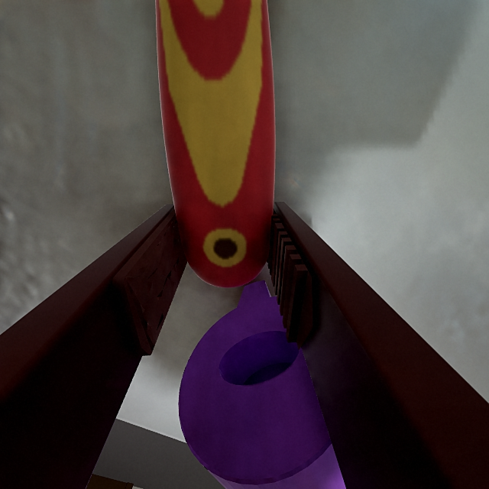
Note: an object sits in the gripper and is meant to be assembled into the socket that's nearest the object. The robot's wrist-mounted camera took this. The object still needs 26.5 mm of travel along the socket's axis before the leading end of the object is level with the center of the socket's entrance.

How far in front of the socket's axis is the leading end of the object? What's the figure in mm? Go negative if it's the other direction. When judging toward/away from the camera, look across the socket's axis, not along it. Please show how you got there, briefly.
Leading end at (229, 284), socket at (257, 355)
Gap along the axis ≈ 26.5 mm
Pushed straight in, it lands at (253, 332)
Its miss has a component of 21.7 px away from the viewer
Scale that way ≈ 1.97 px/mm
Offset = 21.7 / 1.97 = 11.0 mm
Answer: -11.0
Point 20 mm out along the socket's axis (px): (238, 317)
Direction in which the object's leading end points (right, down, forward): [0.03, 0.93, 0.38]
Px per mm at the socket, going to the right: 2.7
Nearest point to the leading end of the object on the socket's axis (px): (231, 303)
